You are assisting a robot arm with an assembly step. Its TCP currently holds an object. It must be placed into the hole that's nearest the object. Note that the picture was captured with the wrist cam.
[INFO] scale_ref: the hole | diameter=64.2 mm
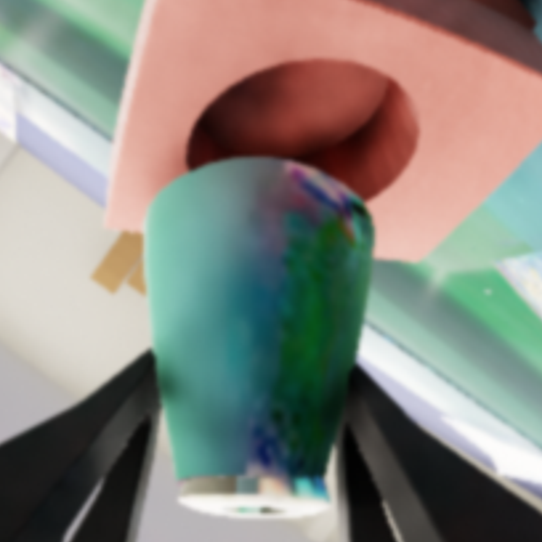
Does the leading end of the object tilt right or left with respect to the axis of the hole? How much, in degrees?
right, 7 degrees
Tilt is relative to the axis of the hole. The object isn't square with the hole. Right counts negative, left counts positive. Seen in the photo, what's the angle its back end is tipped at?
7°
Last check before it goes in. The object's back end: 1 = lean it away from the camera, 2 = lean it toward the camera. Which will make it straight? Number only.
1
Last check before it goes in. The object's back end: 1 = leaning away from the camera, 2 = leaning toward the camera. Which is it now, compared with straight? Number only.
2
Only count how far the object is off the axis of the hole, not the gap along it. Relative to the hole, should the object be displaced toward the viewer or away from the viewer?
Toward the viewer
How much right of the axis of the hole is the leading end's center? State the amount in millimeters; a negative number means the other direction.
-16.5
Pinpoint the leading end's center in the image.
(258,232)
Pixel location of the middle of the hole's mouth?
(306,154)
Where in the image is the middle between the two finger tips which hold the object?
(250,375)
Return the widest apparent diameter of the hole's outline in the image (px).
236 px
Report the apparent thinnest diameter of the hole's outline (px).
160 px
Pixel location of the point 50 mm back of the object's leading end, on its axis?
(251,409)
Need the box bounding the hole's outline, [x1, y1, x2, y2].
[186, 58, 419, 223]
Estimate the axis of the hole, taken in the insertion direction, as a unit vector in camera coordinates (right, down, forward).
[-0.08, -0.82, 0.57]
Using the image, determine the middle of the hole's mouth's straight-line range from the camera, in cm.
13.5 cm
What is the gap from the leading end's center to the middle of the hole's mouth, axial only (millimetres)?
13.8 mm
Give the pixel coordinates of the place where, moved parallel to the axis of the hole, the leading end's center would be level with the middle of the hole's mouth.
(253,193)
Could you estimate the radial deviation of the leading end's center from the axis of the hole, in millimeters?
20.7 mm
